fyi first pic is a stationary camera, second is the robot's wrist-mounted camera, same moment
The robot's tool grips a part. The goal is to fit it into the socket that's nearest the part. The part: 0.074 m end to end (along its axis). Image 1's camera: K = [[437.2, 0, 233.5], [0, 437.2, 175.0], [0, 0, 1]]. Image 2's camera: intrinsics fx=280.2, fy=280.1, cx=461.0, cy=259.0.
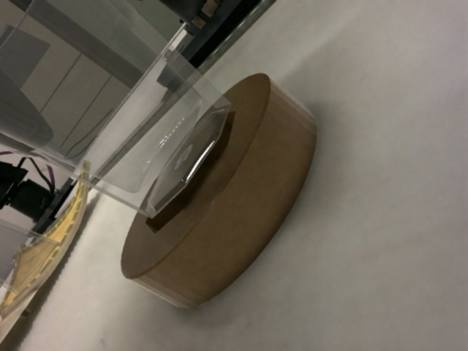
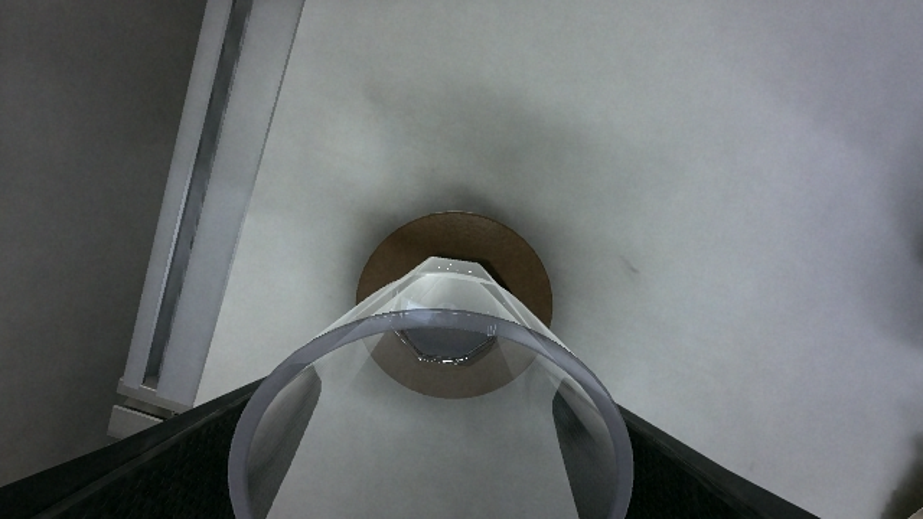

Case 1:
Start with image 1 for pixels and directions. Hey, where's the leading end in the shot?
(186, 159)
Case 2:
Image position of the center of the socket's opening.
(188, 169)
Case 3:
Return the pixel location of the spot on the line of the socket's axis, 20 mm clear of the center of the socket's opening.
(141, 136)
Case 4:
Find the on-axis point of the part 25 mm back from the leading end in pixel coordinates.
(125, 115)
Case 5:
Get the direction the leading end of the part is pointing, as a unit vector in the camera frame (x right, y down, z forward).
[0.77, 0.56, 0.30]
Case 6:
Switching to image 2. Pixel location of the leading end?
(446, 313)
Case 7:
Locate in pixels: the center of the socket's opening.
(454, 311)
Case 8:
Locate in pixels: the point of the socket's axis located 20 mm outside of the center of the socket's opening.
(454, 332)
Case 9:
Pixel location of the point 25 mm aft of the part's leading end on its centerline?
(444, 343)
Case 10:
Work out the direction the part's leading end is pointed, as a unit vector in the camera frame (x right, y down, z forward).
[-0.02, -0.22, 0.98]
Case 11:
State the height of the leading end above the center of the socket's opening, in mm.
3.3
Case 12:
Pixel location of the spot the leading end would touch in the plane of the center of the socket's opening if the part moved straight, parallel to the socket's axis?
(447, 310)
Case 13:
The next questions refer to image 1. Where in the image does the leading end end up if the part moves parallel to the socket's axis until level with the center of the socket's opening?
(194, 164)
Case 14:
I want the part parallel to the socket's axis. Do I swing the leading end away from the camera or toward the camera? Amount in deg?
1.8 degrees away
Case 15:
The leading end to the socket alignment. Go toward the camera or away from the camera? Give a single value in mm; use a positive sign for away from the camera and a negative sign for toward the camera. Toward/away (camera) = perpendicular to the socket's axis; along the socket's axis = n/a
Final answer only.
2.4
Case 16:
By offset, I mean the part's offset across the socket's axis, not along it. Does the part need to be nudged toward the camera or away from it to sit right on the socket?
Away from it
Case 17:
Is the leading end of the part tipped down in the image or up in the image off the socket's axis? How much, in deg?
0.8 degrees down
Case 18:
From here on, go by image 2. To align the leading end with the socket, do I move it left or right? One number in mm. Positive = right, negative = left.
3.3
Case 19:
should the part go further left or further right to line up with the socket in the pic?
further right
